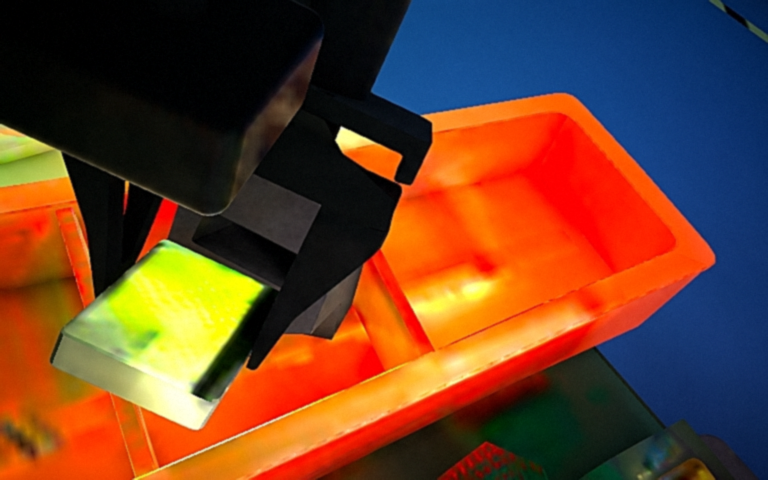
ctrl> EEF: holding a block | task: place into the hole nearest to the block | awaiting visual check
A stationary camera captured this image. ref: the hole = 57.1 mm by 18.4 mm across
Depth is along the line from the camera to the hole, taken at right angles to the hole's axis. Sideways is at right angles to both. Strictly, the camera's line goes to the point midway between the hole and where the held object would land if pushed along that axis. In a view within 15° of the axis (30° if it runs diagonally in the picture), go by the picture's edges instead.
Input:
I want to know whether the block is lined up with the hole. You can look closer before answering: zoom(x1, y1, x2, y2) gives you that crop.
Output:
zoom(30, 80, 430, 480)
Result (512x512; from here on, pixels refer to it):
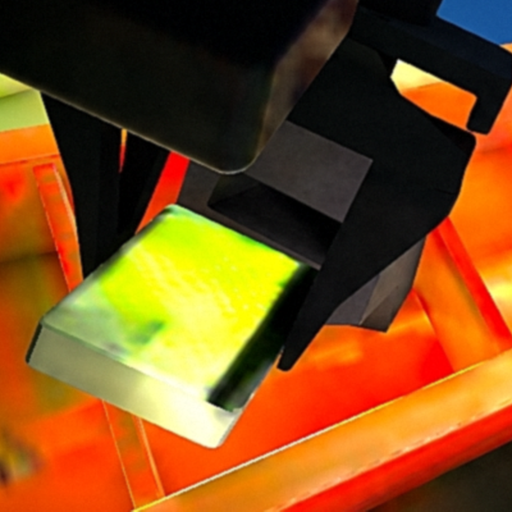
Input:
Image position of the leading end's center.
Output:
(240,255)
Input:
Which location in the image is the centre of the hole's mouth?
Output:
(281,219)
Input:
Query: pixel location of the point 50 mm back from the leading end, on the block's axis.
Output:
(156,352)
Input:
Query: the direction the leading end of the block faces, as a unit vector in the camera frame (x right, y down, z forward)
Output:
[0.18, -0.44, 0.88]
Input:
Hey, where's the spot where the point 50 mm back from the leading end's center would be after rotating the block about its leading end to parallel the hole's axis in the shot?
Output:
(139,312)
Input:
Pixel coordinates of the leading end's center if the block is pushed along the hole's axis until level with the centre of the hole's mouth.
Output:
(289,227)
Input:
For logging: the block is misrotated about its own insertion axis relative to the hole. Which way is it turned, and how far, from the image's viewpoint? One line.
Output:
clockwise 2 degrees
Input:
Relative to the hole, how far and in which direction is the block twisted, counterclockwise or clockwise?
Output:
It's twisted 2° clockwise.
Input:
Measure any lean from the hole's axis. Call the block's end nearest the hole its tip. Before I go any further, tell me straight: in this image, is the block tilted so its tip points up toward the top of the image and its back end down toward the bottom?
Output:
Yes
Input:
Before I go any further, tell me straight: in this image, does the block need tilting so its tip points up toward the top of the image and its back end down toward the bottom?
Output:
No
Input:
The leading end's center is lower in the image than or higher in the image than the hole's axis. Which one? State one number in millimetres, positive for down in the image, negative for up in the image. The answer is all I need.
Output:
3.8
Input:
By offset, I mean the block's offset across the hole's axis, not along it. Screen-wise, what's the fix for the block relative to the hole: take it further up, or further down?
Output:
Take it further up on the screen.
